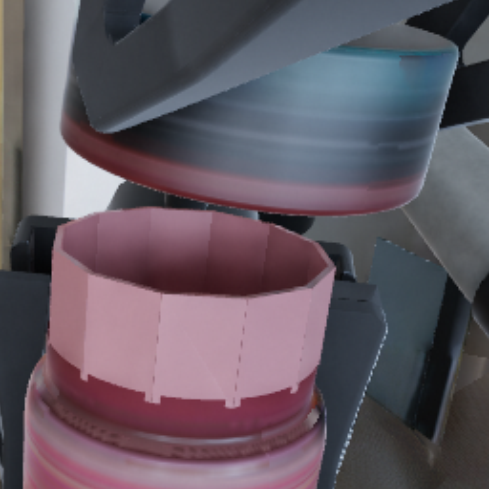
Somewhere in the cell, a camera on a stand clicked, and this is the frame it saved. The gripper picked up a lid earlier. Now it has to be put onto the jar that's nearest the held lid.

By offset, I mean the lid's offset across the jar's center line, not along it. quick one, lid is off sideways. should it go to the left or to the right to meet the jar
to the left
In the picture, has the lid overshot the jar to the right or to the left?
It has overshot to the right.
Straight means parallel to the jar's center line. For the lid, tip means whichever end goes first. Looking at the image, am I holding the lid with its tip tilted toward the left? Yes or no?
Yes
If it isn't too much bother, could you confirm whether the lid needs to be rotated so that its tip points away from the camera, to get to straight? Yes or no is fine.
No
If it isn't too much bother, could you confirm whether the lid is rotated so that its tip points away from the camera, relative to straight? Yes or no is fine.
Yes
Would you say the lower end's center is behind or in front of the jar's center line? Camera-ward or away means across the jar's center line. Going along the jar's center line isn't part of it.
In front
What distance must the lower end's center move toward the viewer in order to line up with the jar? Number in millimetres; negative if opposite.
-13.9
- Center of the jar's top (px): [190, 244]
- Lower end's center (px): [235, 155]
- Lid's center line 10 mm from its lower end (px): [246, 101]
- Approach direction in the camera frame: [-0.07, 0.94, 0.35]
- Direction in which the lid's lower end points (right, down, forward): [-0.13, 0.90, 0.41]
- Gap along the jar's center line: 22.1 mm
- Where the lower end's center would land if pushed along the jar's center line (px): [221, 269]
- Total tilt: 5°
